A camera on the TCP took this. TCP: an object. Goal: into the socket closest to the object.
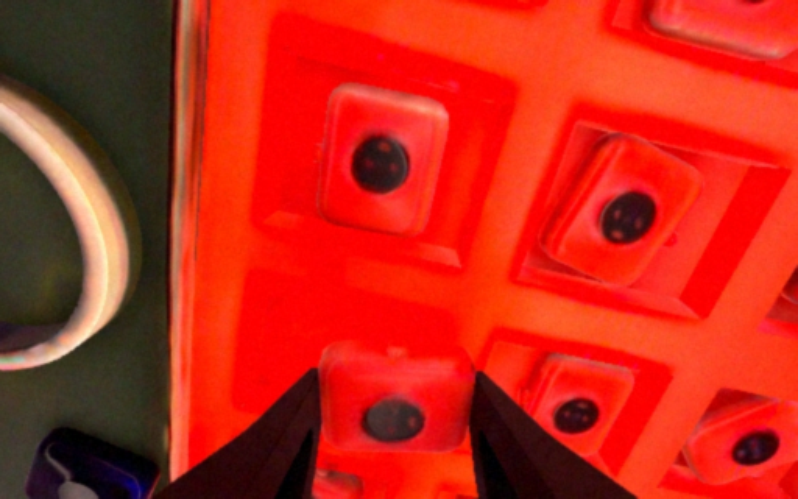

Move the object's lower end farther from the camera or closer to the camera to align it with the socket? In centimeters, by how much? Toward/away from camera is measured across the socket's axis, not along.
1.13 cm farther

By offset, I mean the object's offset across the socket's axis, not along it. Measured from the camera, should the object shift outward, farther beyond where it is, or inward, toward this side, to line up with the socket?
Outward

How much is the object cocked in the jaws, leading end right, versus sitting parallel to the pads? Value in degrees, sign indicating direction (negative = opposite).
0

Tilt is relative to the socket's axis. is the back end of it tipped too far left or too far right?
right

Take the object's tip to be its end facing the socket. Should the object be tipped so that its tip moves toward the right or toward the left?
Its tip should move toward the right.

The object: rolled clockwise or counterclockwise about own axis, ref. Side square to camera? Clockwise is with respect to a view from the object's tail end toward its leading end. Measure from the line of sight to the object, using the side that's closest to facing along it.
Clockwise

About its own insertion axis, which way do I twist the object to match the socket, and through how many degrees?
Clockwise, through 11 degrees.

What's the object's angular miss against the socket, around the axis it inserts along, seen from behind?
11 degrees counterclockwise

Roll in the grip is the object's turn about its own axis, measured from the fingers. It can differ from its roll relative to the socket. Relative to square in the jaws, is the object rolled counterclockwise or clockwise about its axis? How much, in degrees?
1° clockwise

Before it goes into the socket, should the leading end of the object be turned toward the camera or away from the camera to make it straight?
away

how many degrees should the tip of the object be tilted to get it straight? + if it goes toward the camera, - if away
-4°
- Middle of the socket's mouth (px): (338, 370)
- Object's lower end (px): (396, 387)
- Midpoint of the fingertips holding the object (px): (396, 386)
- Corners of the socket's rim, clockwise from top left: (254, 287), (445, 328), (410, 440), (241, 407)
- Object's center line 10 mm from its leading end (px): (395, 416)
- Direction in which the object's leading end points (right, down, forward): [0.00, -0.42, 0.91]
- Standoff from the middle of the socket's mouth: 1.82 cm
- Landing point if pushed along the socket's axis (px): (397, 350)
